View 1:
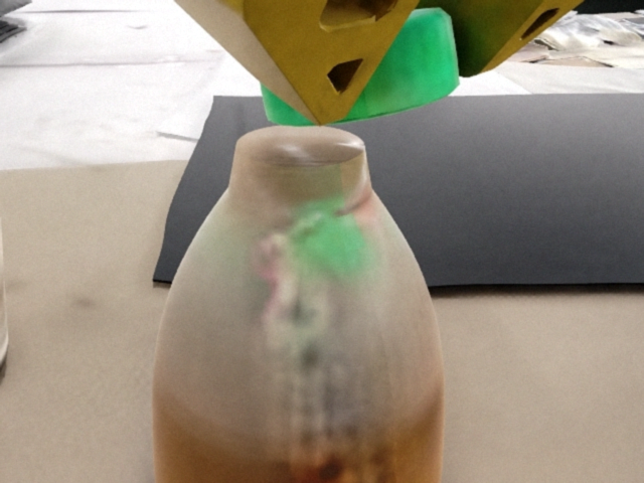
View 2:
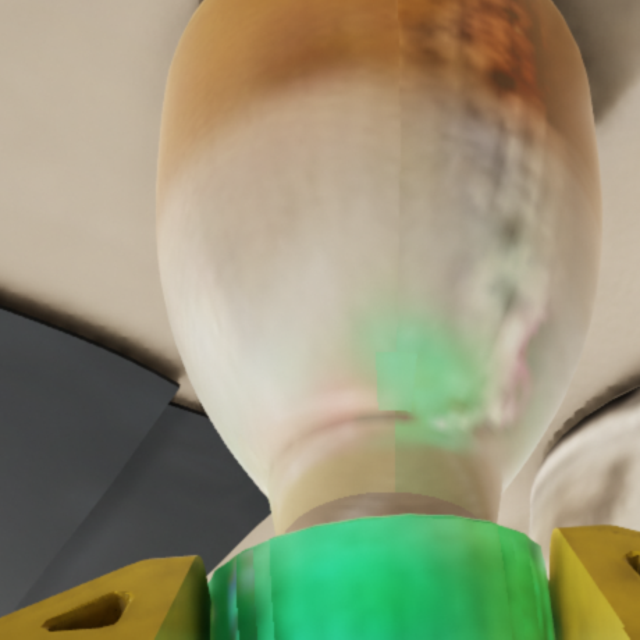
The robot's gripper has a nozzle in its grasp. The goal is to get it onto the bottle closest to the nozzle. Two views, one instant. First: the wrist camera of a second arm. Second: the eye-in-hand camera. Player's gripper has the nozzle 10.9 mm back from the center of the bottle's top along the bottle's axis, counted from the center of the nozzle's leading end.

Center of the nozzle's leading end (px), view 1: (362, 102)
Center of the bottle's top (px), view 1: (300, 143)
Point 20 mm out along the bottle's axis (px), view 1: (301, 33)
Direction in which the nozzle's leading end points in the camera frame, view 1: [0.18, 0.92, 0.36]
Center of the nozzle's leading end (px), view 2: (376, 572)
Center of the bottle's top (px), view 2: (386, 553)
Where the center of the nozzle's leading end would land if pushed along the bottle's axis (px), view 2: (375, 477)
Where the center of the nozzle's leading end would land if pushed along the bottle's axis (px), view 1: (358, 164)
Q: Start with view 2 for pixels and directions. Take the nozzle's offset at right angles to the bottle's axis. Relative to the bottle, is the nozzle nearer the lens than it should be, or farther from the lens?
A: Nearer
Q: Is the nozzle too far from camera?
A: No
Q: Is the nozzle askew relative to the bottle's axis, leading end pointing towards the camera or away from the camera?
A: Towards
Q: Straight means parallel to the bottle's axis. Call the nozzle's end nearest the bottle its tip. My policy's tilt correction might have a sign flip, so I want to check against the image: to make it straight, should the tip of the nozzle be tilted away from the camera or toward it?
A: The tip should be tilted away from the camera.
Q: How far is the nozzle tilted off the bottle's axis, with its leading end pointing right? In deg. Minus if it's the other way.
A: -4
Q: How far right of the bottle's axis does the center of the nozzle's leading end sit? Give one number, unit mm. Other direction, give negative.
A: -1
